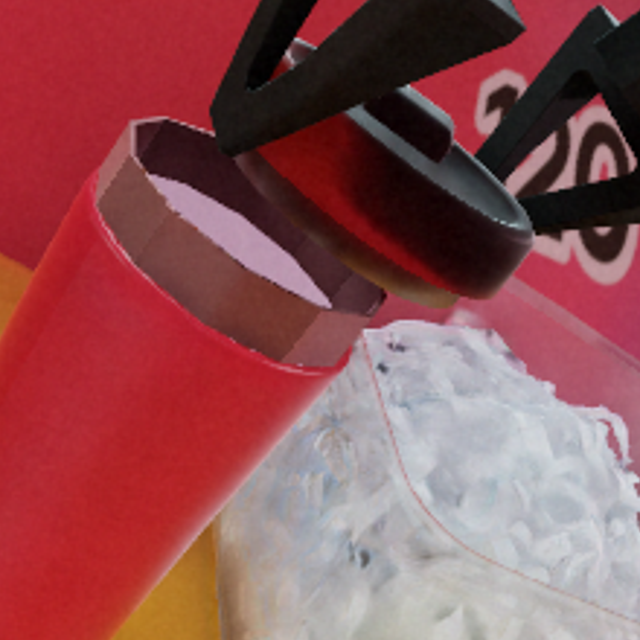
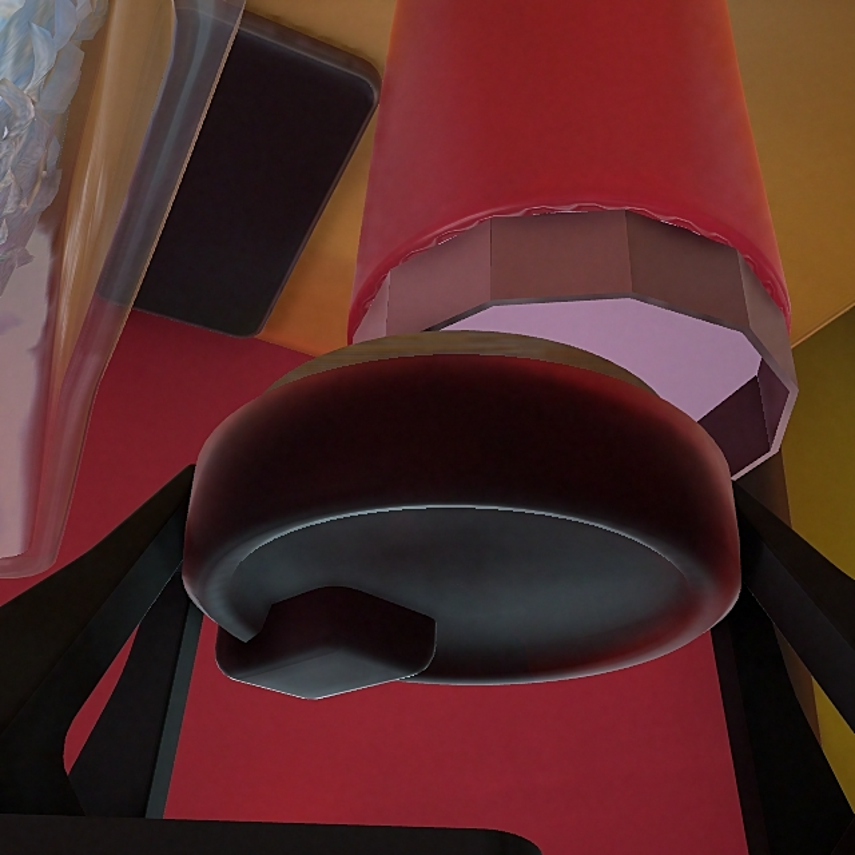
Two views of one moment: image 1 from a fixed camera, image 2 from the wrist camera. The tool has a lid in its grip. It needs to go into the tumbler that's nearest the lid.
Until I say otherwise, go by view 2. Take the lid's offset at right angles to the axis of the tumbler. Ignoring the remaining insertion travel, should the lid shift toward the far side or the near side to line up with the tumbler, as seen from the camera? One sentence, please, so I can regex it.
It should shift toward the far side.
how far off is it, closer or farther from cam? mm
closer, 7.3 mm
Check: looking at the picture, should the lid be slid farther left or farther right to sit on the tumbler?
Farther right
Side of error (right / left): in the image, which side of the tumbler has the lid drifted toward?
Left
